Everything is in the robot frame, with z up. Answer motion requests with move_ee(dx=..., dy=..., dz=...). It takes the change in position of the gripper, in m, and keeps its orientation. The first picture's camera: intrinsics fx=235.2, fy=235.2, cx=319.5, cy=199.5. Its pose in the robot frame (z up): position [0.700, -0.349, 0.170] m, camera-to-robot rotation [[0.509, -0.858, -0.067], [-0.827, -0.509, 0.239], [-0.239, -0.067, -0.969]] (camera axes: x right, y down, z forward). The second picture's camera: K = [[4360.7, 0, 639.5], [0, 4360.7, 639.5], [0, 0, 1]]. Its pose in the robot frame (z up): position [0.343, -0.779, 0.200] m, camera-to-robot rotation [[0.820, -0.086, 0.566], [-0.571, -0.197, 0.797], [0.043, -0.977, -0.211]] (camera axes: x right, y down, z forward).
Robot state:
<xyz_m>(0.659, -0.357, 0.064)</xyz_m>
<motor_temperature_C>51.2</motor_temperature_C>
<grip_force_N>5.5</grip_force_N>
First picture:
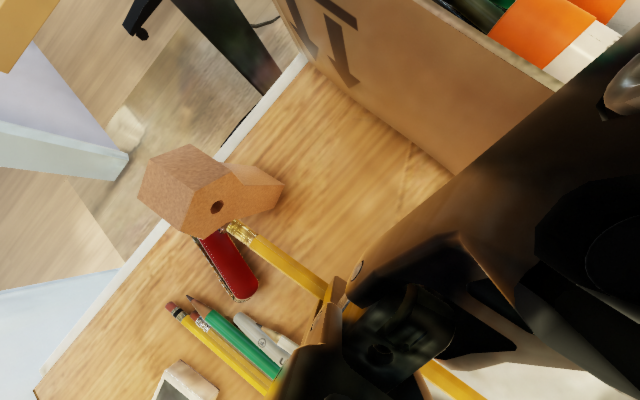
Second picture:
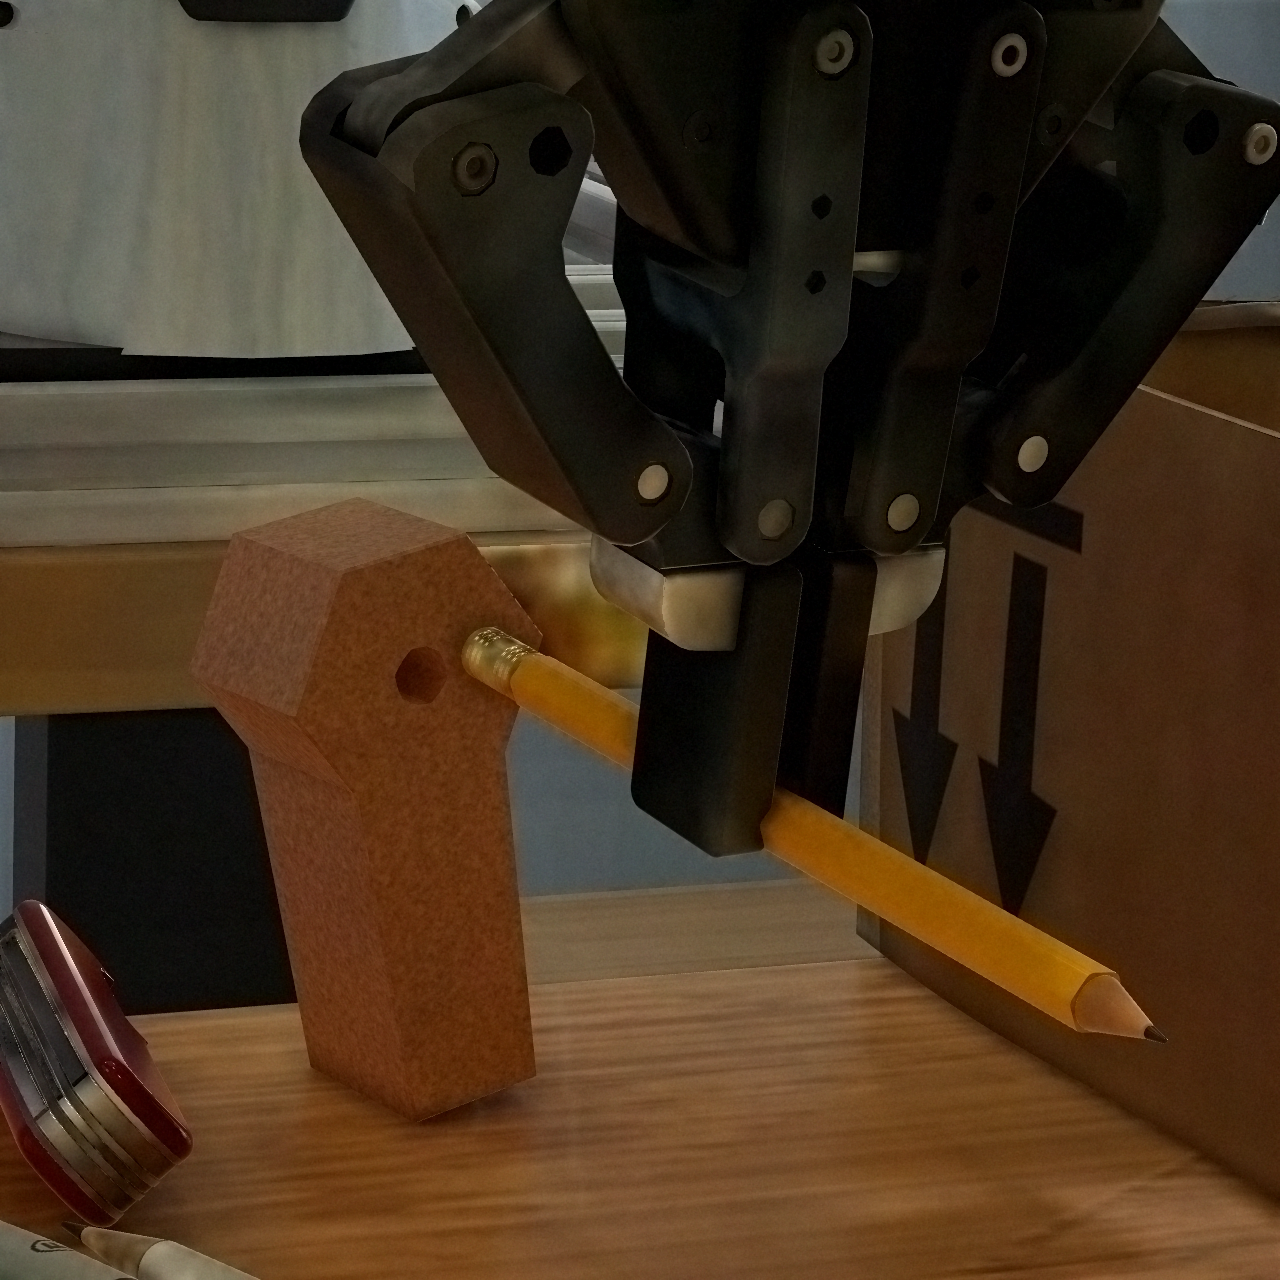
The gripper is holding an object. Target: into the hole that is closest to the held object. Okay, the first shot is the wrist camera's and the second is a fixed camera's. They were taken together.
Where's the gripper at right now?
(0.659, -0.357, 0.064)
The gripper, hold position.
move_ee(dx=0.000, dy=0.000, dz=0.000)
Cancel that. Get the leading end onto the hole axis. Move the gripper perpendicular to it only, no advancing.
move_ee(dx=0.000, dy=0.000, dz=-0.007)
